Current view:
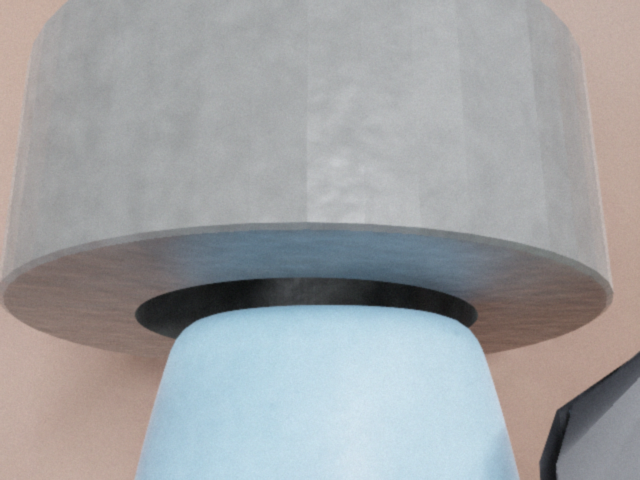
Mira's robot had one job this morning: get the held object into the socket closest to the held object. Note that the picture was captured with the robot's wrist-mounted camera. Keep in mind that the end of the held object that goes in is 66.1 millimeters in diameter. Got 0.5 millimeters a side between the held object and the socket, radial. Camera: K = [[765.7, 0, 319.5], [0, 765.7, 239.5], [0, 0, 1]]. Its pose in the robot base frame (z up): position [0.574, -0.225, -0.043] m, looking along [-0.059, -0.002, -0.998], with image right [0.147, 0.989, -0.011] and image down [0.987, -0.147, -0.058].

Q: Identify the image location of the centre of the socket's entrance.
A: (307, 322)
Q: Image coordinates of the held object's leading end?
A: (326, 321)
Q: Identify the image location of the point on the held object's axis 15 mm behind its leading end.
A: (326, 405)
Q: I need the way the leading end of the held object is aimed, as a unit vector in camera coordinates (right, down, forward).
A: [0.00, -0.97, 0.24]
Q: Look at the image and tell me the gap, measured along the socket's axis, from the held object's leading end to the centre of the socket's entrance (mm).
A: 2.7
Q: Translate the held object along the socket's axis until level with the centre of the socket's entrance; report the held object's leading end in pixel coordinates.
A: (326, 307)
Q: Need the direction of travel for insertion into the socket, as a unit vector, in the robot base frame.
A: [-0.96, 0.14, -0.26]
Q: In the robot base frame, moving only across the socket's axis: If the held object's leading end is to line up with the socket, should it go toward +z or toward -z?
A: -z
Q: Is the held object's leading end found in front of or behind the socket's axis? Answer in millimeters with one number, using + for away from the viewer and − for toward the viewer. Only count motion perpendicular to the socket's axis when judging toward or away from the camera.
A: -13.5
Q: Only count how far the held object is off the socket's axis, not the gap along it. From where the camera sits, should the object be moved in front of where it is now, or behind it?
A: behind
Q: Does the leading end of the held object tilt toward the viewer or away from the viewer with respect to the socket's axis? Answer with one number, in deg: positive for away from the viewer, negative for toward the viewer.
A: -5
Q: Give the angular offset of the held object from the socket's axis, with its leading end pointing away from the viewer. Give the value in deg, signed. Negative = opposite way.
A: -5
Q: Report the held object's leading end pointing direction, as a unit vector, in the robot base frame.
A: [-0.97, 0.14, -0.18]
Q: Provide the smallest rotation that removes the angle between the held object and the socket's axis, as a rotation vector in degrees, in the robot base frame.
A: [-1, -5, 0]
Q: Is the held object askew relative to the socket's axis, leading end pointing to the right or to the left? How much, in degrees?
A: 0°
